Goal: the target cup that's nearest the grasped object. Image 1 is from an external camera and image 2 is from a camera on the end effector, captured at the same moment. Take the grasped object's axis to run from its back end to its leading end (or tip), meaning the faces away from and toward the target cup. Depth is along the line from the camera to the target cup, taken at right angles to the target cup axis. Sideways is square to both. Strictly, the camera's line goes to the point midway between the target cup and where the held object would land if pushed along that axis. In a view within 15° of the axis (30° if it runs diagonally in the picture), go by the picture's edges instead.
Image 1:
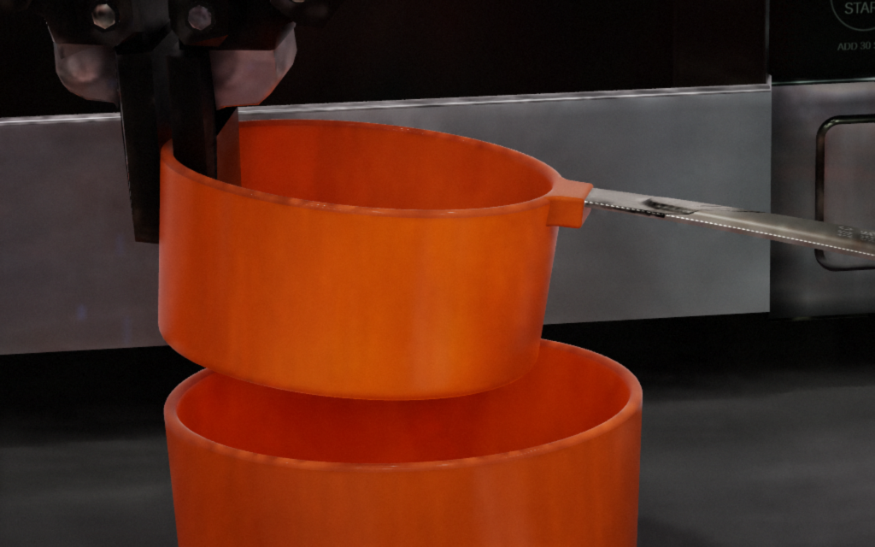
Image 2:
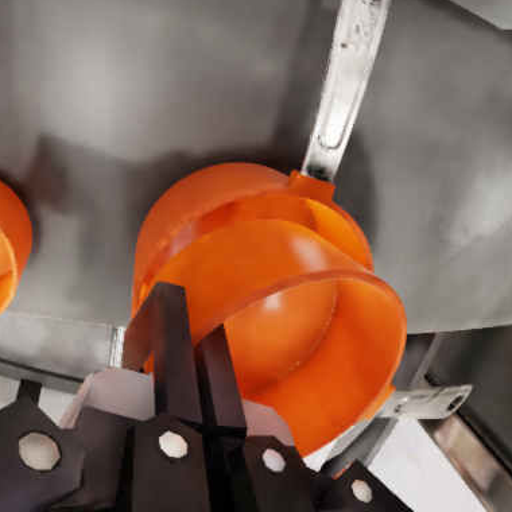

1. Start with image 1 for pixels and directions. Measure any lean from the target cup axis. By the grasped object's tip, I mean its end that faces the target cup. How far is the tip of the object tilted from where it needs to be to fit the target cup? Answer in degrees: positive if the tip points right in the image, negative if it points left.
-7°

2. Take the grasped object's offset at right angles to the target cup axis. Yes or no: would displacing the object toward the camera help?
Yes

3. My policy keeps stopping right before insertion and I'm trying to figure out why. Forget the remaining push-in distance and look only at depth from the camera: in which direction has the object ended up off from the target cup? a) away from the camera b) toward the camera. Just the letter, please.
a

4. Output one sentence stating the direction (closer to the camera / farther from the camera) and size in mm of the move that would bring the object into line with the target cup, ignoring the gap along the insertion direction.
Move it 1.4 mm closer to the camera.

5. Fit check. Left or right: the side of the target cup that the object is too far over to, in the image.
Left
